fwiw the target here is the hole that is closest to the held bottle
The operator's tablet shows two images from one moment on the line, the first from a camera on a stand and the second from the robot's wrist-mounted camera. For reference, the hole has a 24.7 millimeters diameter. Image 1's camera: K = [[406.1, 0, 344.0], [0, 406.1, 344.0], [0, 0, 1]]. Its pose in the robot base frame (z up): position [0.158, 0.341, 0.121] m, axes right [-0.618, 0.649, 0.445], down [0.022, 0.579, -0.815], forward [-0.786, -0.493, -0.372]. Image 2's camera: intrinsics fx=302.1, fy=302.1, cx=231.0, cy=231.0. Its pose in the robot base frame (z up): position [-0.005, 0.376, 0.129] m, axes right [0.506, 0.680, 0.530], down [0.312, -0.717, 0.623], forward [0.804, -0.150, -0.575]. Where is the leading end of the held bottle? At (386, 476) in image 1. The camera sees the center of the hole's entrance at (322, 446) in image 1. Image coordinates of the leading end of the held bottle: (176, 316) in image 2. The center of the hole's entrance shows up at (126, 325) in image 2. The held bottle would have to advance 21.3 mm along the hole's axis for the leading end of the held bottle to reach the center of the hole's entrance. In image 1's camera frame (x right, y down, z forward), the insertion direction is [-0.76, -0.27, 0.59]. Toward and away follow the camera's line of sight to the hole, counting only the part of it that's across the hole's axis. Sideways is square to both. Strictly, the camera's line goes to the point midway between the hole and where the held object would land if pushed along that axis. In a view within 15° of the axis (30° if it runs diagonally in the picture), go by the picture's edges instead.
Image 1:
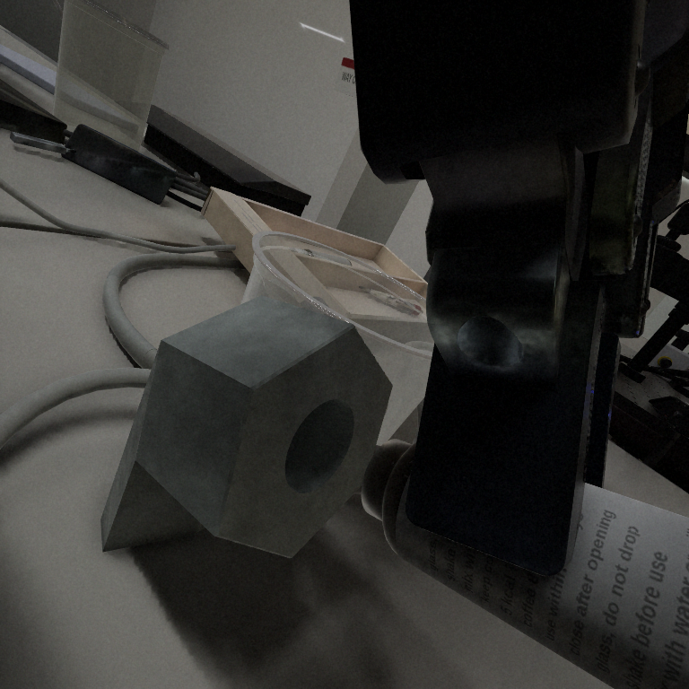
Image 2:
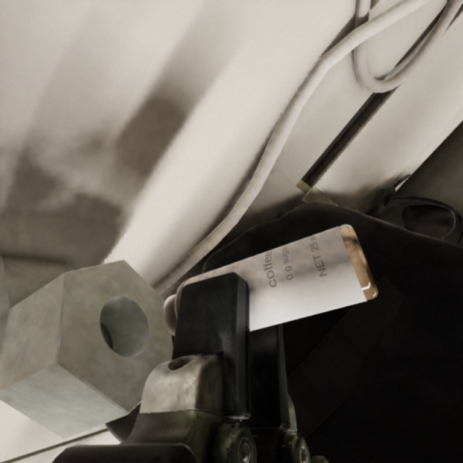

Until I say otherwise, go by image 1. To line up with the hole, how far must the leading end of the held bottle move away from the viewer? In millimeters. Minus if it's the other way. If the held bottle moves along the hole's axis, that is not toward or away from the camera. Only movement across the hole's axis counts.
+6.2
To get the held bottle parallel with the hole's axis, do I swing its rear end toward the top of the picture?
No
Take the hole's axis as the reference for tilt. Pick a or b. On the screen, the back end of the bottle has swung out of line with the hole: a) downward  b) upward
b
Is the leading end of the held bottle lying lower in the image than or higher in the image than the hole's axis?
Higher
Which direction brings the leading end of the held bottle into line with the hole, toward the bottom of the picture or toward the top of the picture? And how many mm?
Down, 1.1 mm
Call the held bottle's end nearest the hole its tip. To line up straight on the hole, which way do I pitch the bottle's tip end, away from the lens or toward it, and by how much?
Toward the lens, 7°
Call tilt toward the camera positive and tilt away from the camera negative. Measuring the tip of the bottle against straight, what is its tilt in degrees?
-7°
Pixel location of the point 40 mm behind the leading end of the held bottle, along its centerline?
(613, 582)
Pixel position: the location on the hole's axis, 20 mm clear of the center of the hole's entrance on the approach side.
(388, 484)
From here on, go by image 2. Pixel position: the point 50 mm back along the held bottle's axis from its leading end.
(302, 277)
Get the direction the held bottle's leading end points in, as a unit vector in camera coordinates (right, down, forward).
[-0.88, 0.34, 0.33]
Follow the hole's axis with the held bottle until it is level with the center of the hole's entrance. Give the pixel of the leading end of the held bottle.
(136, 335)
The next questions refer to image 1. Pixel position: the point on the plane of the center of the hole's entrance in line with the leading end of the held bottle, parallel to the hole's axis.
(312, 434)
